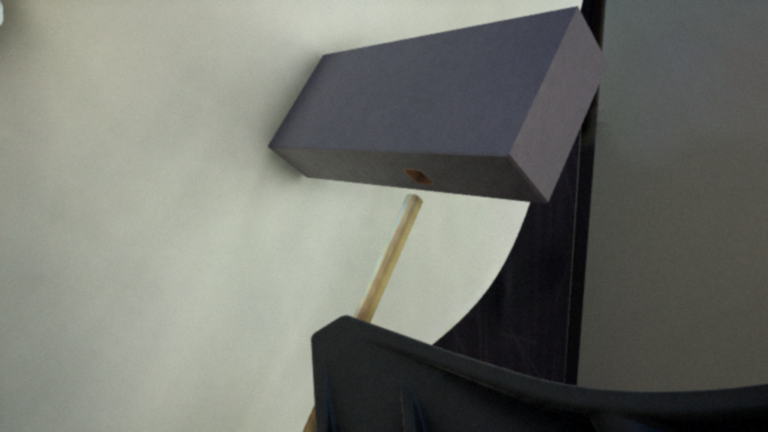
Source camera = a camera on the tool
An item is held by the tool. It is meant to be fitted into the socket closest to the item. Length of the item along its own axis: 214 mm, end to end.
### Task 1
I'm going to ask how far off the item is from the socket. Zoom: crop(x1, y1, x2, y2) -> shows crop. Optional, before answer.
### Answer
crop(360, 140, 490, 270)
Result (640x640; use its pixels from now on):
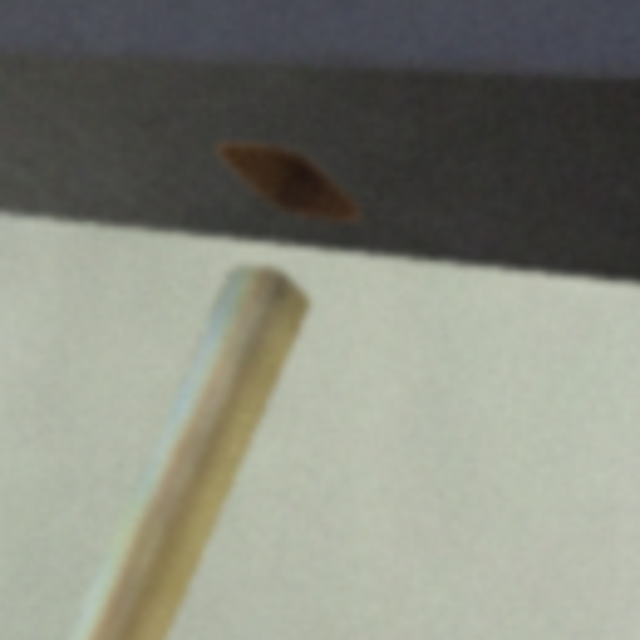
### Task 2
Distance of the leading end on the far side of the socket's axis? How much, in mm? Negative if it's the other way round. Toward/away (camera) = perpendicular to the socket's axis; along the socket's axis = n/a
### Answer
1.8
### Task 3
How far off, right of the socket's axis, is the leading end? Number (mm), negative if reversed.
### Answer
1.8
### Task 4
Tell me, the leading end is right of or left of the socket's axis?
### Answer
Right
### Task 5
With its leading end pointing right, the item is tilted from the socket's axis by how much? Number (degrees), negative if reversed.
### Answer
-3
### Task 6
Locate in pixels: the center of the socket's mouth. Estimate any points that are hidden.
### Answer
(289, 182)
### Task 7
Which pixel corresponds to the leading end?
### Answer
(271, 283)
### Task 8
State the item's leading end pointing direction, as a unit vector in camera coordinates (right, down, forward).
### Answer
[0.39, -0.86, 0.33]
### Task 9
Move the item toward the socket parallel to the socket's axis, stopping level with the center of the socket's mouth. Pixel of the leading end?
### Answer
(311, 204)
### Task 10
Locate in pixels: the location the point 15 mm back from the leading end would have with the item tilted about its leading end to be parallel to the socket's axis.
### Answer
(160, 502)
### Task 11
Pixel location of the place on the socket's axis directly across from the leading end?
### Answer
(248, 261)
